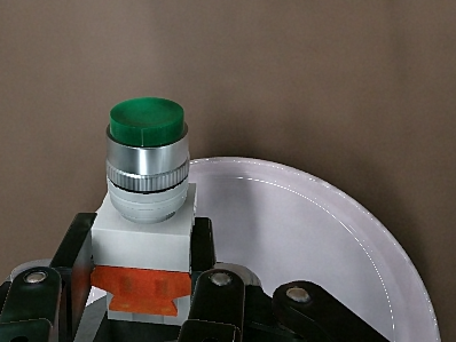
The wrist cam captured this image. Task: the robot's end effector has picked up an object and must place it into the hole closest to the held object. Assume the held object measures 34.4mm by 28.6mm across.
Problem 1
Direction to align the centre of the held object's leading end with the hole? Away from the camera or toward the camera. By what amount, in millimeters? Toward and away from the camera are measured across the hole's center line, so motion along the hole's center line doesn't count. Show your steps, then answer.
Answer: Leading end at (150, 311), hole at (140, 322)
Gap along the axis ≈ 11.0 mm
Pushed straight in, it lands at (155, 340)
Its miss has a component of 21.0 px toward the camera
Scale that way ≈ 1.44 px/mm
Offset = 21.0 / 1.44 = 14.6 mm
Answer: away, 14.6 mm

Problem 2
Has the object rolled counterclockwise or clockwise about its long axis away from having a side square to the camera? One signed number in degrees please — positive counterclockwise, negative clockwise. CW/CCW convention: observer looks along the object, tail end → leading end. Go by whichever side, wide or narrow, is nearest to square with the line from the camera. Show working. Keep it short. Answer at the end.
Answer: Across its leading end, its midline runs from (111, 307) to (190, 314)
Square to the camera, that would run from (109, 313) to (190, 308)
So it's rolled about 11° clockwise
Answer: -11

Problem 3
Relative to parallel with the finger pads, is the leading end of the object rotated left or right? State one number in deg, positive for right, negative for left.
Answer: -1

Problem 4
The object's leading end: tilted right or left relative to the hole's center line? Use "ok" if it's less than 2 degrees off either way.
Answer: left

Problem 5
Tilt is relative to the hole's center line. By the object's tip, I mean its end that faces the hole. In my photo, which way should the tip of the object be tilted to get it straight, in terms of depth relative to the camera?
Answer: Toward the camera

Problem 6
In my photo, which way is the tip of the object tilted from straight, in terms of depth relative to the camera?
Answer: Away from the camera

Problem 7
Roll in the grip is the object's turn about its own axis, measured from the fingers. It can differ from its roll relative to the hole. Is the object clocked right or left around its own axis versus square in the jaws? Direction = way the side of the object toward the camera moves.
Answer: left

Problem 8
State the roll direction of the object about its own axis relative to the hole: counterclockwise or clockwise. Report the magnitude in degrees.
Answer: clockwise, 3 degrees
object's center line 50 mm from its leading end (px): (148, 198)
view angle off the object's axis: 42 degrees
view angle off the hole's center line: 62 degrees
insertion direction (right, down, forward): [0.17, 0.99, 0.00]
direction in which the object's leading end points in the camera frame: [-0.01, 0.94, 0.33]
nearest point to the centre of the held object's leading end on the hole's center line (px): (136, 295)
